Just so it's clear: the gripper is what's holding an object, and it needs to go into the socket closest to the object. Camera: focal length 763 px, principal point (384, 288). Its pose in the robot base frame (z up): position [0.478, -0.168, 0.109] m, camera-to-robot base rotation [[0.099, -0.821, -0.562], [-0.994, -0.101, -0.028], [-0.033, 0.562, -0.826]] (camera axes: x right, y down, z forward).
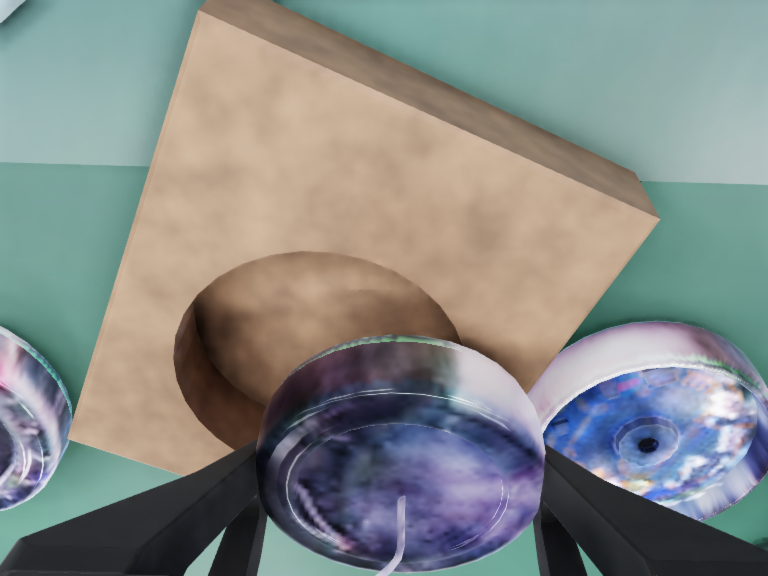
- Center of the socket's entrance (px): (320, 376)
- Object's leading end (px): (400, 433)
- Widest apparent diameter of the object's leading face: 267 px
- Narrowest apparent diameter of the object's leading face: 180 px
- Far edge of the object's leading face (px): (389, 514)
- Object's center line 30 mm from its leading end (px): (398, 546)
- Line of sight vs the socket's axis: 41°
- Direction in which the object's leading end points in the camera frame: [0.03, -0.61, 0.79]
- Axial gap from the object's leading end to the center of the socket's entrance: 5 mm
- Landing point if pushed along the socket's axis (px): (400, 417)
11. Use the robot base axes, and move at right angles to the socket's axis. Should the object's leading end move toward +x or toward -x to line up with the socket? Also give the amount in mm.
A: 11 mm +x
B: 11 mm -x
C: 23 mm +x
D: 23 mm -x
A
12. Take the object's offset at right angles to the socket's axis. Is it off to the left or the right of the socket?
right
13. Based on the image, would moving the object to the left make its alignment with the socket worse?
No
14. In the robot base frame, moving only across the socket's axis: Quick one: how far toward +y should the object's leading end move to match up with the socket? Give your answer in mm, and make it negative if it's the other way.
20
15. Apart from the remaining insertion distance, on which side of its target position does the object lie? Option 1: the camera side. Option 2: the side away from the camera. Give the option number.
2
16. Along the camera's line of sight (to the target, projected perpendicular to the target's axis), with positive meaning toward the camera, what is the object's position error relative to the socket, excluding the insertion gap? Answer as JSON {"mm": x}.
{"mm": -11}
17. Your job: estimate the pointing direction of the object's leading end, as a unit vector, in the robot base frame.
[0.06, 0.01, -1.00]
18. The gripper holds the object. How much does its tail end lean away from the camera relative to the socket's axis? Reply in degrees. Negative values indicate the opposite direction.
3
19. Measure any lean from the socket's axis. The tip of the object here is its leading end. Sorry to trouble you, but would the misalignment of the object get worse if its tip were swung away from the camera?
No
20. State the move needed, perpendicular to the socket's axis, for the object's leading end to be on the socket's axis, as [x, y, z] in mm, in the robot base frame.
[10.6, 19.9, 0.0]
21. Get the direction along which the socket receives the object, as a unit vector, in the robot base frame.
[0.00, 0.00, -1.00]
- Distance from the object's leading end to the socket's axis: 23 mm
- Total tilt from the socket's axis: 3°
